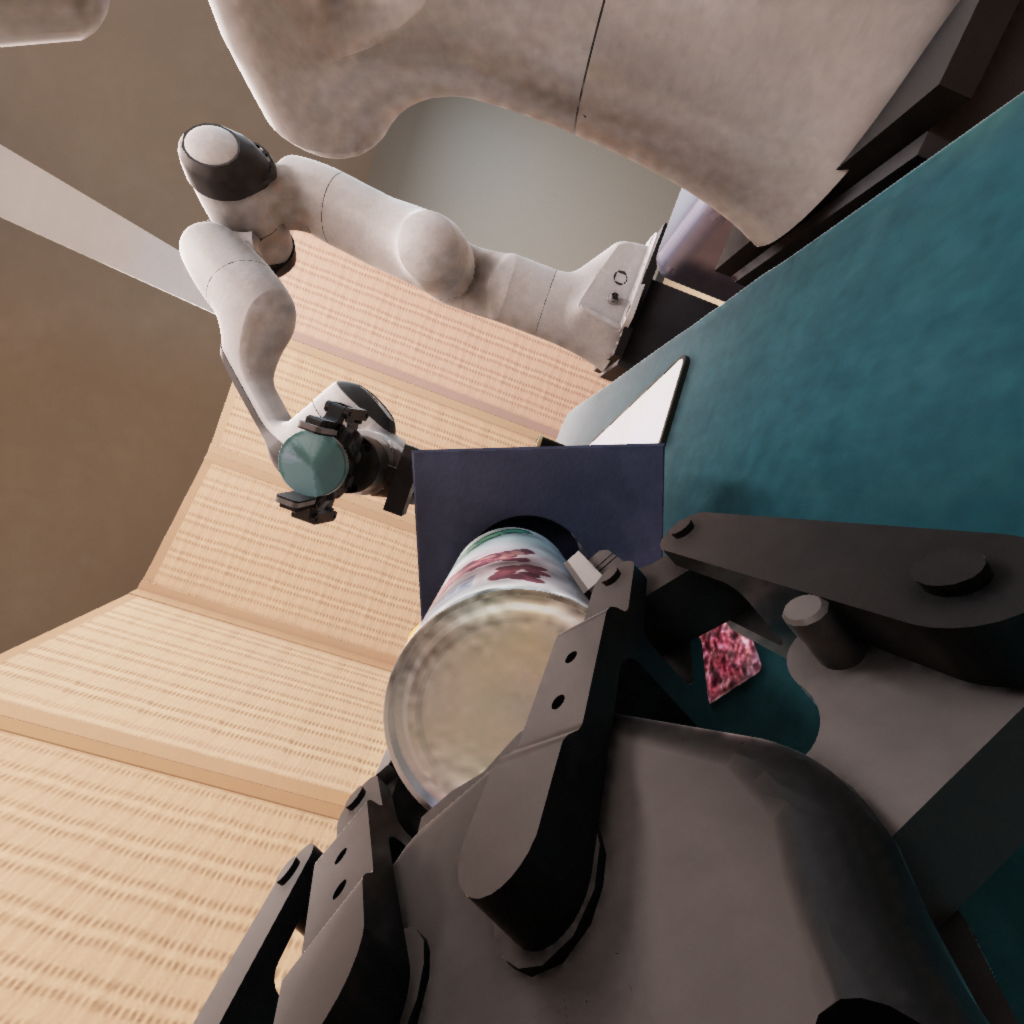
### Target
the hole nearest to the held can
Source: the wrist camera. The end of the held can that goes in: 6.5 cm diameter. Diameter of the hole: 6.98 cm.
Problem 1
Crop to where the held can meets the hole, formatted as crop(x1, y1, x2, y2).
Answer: crop(340, 470, 700, 830)
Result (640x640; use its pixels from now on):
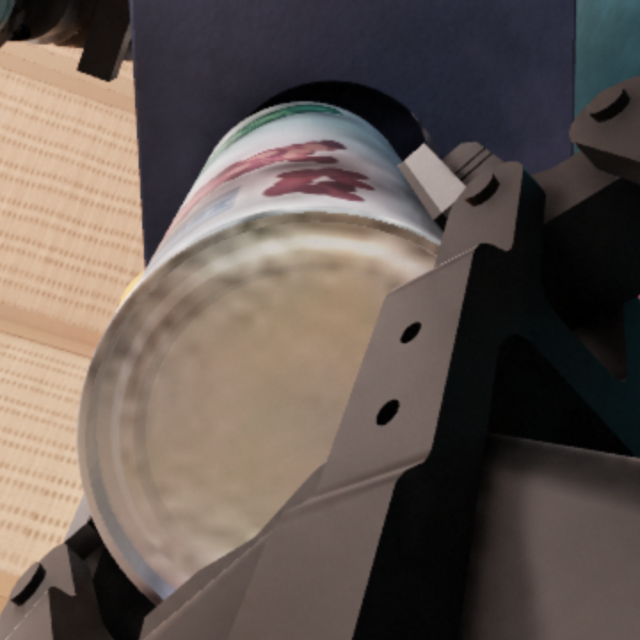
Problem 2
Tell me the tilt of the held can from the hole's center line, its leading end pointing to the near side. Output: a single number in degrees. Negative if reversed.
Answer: -2
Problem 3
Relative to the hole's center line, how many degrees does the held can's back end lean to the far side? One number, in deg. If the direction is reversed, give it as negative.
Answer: -2
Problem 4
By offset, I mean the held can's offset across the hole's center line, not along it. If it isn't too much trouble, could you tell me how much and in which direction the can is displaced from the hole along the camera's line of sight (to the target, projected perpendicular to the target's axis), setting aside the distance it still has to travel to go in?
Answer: 2.8 mm away from the camera
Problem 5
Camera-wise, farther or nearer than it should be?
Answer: Farther
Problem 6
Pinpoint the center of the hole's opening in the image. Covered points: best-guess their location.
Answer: (331, 194)
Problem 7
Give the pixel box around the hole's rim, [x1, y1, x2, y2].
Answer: [217, 80, 444, 302]
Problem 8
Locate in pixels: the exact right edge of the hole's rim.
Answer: (444, 182)
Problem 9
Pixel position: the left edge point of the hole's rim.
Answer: (217, 206)
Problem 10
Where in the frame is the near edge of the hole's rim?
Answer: (319, 81)
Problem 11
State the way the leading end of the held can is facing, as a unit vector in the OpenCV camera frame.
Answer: [-0.01, -0.09, 1.00]
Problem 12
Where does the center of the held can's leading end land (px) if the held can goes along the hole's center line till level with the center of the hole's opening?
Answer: (303, 205)
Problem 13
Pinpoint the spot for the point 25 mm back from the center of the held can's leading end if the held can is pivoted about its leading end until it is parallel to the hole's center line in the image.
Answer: (305, 237)
